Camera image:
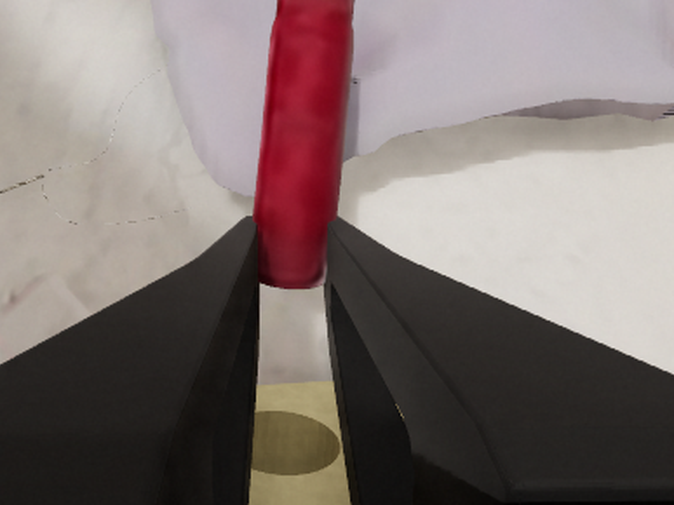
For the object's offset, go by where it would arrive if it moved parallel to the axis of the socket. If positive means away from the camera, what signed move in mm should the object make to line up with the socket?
-1.8 mm

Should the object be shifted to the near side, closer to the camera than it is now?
Yes

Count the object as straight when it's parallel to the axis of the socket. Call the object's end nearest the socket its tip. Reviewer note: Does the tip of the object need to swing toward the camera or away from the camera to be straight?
The tip needs to swing 3.3° toward the camera.

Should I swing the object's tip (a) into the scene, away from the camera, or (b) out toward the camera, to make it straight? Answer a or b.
b

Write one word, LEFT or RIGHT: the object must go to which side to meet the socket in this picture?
RIGHT
